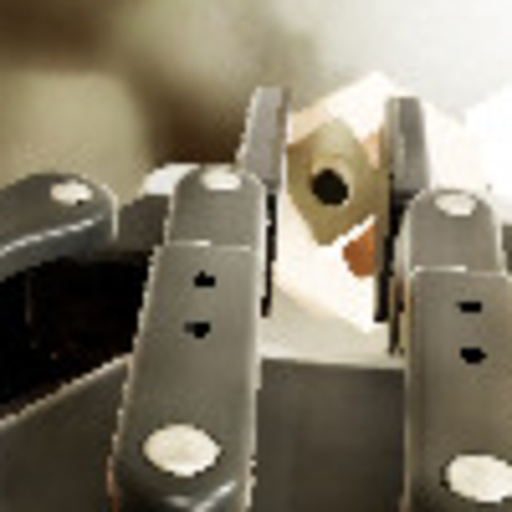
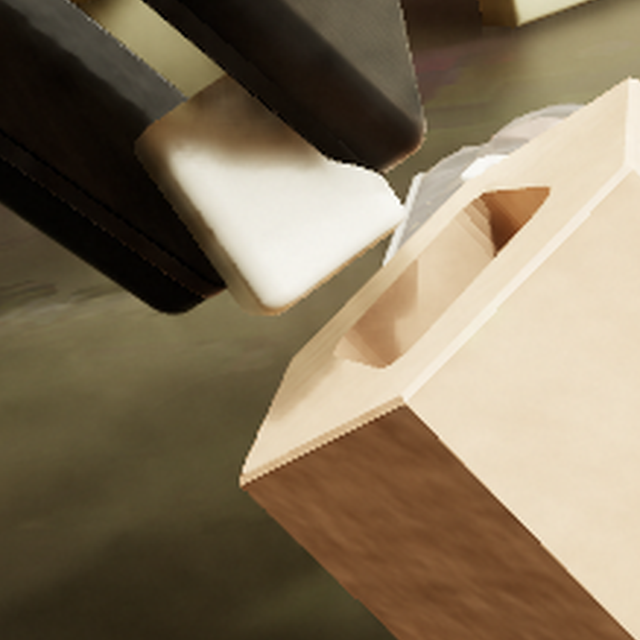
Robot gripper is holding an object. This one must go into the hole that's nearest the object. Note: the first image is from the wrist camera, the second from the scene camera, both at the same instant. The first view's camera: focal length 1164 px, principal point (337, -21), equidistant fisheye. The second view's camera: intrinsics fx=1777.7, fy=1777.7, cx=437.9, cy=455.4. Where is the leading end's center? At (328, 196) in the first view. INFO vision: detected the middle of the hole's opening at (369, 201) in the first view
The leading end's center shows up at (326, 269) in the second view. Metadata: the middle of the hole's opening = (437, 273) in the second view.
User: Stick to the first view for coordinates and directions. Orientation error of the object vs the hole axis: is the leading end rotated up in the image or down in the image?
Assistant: Down
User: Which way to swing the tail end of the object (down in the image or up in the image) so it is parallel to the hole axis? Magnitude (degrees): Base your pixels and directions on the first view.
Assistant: 7 deg down
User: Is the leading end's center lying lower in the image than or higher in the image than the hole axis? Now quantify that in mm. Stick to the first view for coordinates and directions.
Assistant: 0.7 mm higher
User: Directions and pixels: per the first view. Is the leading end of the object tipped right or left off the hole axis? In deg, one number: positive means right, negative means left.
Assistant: -7
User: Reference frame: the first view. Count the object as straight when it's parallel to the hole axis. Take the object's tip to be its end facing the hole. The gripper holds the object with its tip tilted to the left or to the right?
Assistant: The tip is tilted to the left.
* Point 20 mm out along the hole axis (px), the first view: (362, 198)
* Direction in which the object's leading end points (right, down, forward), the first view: [-0.04, 0.33, 0.94]
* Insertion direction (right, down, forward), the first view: [0.09, 0.22, 0.97]
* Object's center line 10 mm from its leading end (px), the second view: (255, 167)
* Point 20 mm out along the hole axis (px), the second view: (265, 90)
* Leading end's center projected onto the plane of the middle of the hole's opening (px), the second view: (377, 322)
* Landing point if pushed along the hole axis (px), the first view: (331, 197)
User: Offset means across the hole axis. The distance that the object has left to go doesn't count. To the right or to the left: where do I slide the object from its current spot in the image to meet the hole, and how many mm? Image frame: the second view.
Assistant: To the right, 6.3 mm
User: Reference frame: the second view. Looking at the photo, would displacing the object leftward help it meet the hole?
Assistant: No
